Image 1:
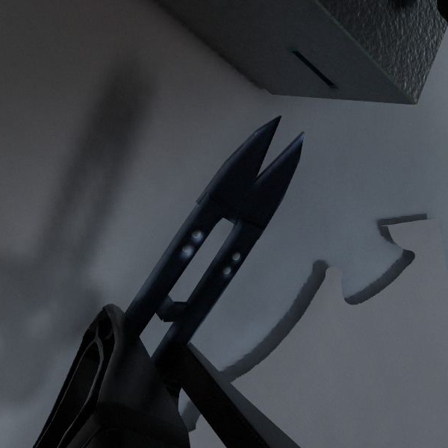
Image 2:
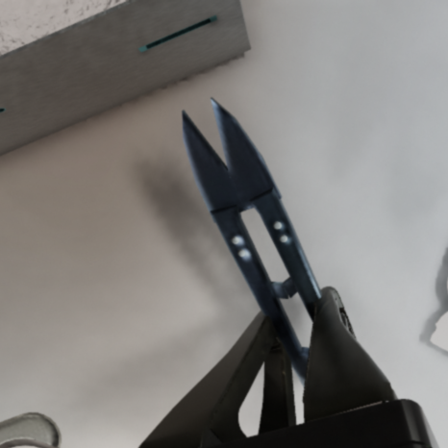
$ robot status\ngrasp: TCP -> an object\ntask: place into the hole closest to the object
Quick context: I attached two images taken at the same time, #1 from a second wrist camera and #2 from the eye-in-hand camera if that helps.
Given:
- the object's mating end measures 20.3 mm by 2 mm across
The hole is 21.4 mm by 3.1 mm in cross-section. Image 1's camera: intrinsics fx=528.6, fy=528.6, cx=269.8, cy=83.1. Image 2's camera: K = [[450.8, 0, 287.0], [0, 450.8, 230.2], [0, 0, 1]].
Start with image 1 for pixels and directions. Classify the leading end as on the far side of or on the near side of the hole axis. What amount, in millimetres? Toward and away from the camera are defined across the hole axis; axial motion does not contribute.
near side, 5.8 mm

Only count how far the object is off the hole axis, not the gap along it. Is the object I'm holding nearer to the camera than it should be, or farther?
It's nearer than it should be.

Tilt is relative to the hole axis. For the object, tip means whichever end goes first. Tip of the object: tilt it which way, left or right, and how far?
8° to the left

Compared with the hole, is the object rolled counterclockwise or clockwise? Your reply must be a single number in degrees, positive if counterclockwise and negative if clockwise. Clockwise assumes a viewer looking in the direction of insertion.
13

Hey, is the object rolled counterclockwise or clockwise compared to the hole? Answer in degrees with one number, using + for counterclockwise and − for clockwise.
13

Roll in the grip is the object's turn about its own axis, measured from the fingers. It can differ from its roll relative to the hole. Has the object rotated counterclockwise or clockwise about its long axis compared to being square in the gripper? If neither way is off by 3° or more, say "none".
none

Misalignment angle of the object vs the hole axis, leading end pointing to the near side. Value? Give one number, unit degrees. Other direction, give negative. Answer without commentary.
12
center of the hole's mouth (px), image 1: [313, 68]
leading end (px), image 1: [292, 123]
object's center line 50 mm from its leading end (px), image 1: [203, 258]
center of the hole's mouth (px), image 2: [178, 33]
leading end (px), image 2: [196, 103]
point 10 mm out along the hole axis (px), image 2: [191, 65]
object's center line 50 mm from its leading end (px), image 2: [264, 244]
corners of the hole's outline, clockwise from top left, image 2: [144, 46], [209, 18], [210, 22], [147, 49]
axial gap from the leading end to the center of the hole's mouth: 22.6 mm
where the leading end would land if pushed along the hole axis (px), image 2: [165, 31]
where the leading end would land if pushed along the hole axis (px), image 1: [320, 64]

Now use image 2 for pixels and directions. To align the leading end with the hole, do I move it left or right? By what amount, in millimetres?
right, 3.0 mm

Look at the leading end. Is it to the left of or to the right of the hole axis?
left
